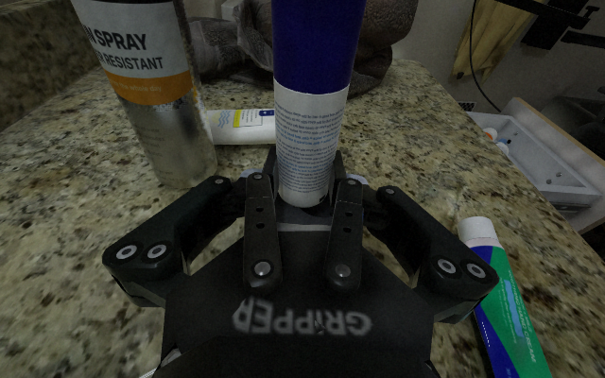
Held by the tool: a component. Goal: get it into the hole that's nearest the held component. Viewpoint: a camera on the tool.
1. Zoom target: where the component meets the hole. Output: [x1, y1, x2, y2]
[150, 0, 520, 370]
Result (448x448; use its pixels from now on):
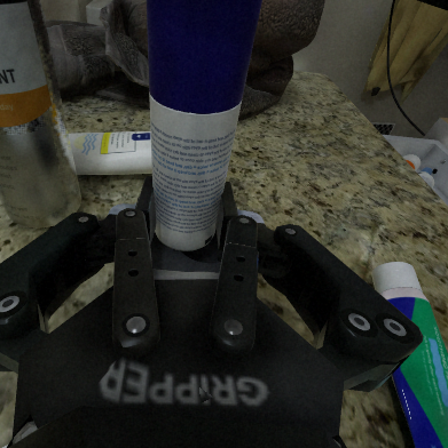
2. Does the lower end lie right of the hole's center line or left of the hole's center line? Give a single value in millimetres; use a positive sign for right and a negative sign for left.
-14
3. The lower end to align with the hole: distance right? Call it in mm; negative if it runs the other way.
14
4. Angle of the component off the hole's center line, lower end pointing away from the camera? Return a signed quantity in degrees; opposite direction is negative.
1
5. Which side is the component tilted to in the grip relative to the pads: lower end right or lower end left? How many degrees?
0°
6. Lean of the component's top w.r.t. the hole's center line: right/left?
left
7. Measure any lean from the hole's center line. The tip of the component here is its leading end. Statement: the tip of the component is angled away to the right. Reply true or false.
true
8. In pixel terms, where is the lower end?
(184, 229)
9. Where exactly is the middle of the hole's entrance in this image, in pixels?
(205, 236)
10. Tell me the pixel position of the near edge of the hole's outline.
(201, 262)
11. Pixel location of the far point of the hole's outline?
(209, 214)
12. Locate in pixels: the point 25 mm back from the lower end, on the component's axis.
(187, 199)
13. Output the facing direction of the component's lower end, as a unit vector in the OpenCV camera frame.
[-0.06, 0.67, 0.74]
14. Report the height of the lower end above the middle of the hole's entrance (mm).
1 mm
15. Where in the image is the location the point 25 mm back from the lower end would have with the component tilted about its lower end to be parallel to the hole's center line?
(189, 199)
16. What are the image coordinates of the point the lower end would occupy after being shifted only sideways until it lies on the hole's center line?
(205, 235)
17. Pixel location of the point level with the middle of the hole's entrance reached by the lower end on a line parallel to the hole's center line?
(184, 230)
